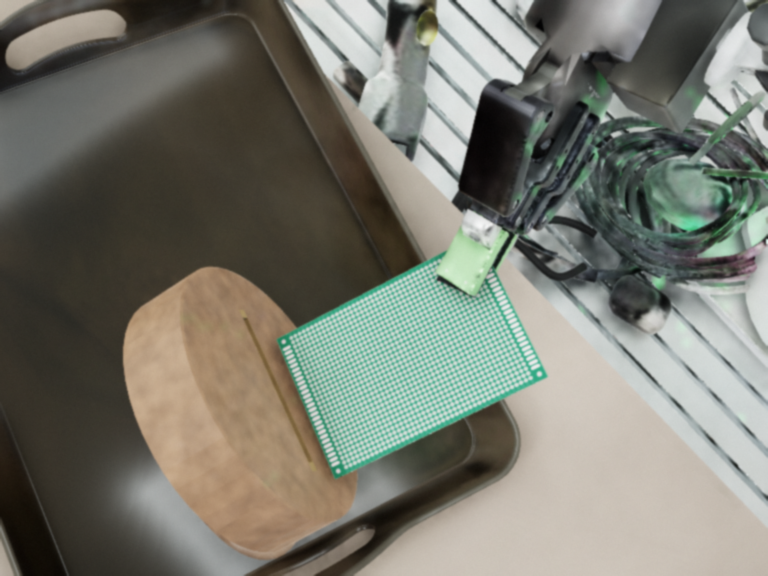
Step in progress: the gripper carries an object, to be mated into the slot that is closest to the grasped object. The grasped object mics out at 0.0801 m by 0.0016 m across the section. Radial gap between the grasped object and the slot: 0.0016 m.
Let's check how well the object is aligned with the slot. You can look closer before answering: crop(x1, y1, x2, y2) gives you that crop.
crop(160, 126, 610, 576)
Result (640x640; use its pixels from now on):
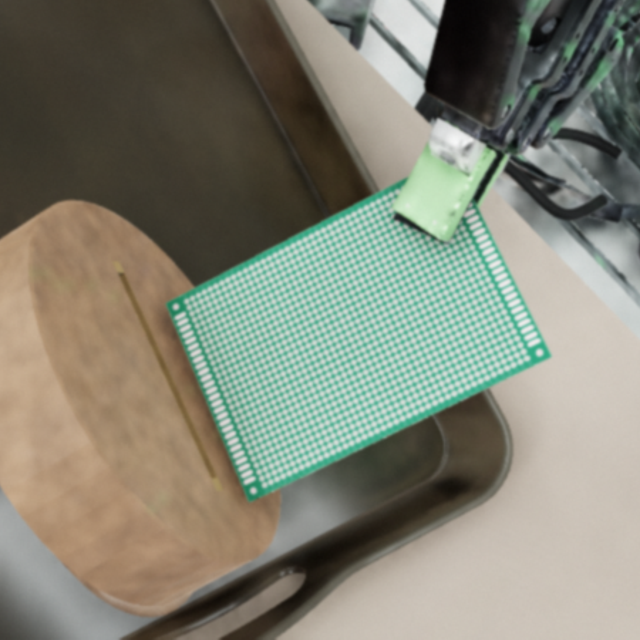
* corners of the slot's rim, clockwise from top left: (117, 272), (124, 273), (217, 477), (211, 478)
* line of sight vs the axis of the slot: 66 deg
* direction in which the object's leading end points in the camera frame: [-0.87, 0.45, 0.18]

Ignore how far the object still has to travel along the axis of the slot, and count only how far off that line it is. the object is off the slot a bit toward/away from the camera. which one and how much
away, 10 mm

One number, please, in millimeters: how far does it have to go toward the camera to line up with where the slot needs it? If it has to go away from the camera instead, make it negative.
+10 mm
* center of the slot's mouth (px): (166, 373)

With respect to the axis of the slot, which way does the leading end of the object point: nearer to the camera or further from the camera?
nearer

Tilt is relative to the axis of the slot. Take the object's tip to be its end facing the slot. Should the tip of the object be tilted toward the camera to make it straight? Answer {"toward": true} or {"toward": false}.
{"toward": false}
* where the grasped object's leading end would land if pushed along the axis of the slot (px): (198, 405)
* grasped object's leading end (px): (206, 400)
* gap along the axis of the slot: 4 mm
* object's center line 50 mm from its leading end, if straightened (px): (319, 335)

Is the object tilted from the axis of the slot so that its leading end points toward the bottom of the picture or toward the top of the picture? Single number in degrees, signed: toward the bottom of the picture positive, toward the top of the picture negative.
-3

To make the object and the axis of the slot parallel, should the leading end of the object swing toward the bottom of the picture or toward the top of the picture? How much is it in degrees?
down, 3 deg

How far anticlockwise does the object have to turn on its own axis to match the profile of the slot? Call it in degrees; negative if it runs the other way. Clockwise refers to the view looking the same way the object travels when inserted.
0
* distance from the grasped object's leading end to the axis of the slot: 19 mm
